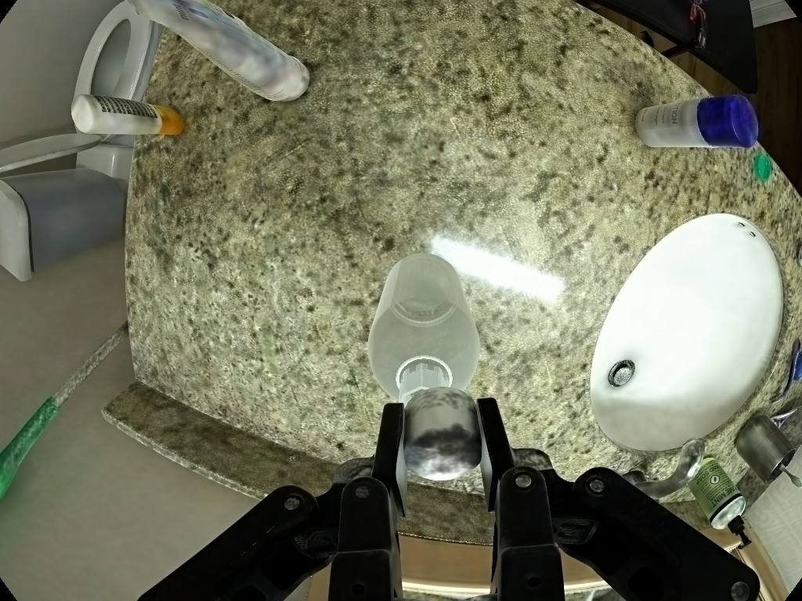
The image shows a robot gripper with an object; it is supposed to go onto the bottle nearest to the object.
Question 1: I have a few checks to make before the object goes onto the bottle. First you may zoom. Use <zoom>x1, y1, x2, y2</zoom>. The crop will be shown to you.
<zoom>360, 300, 510, 450</zoom>
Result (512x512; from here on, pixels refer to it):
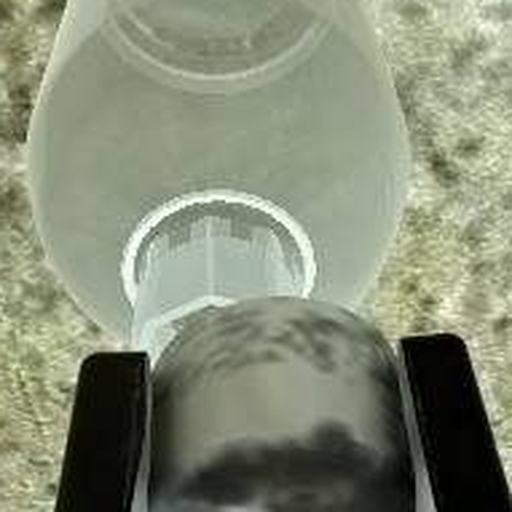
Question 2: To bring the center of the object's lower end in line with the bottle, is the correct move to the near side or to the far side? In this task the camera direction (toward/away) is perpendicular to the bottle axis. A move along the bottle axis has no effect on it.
far side
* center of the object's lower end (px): x=276, y=396
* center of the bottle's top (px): x=218, y=368
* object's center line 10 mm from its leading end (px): x=279, y=457
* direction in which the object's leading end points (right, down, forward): [0.06, -0.37, 0.93]
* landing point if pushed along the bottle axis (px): x=271, y=318
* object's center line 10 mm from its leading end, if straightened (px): x=279, y=455
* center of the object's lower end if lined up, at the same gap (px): x=217, y=446
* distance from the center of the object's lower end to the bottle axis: 10.2 mm
